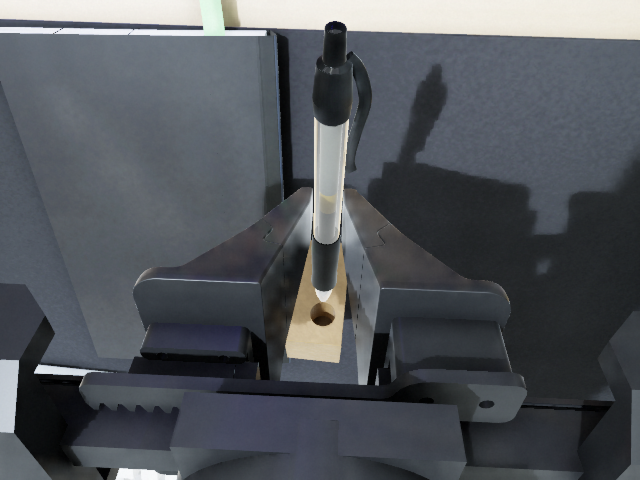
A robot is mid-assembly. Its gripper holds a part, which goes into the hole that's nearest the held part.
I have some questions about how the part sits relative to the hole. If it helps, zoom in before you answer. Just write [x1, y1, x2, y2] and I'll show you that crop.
[280, 230, 390, 340]
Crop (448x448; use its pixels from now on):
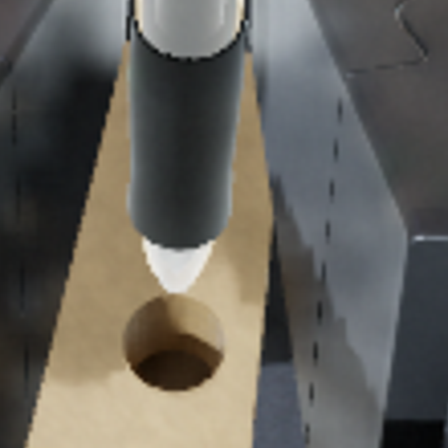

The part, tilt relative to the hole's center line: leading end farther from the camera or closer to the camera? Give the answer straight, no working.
closer

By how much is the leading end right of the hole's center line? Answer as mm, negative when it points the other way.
0

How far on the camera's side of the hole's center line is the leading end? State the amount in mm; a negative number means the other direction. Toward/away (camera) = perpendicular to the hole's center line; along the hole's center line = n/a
0
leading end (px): (176, 278)
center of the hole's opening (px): (174, 342)
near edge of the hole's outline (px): (173, 392)
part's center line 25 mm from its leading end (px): (180, 172)
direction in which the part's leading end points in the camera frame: [-0.02, 0.55, 0.84]
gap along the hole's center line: 21 mm
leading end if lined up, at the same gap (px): (175, 279)
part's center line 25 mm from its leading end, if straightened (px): (177, 190)
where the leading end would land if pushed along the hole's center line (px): (174, 342)
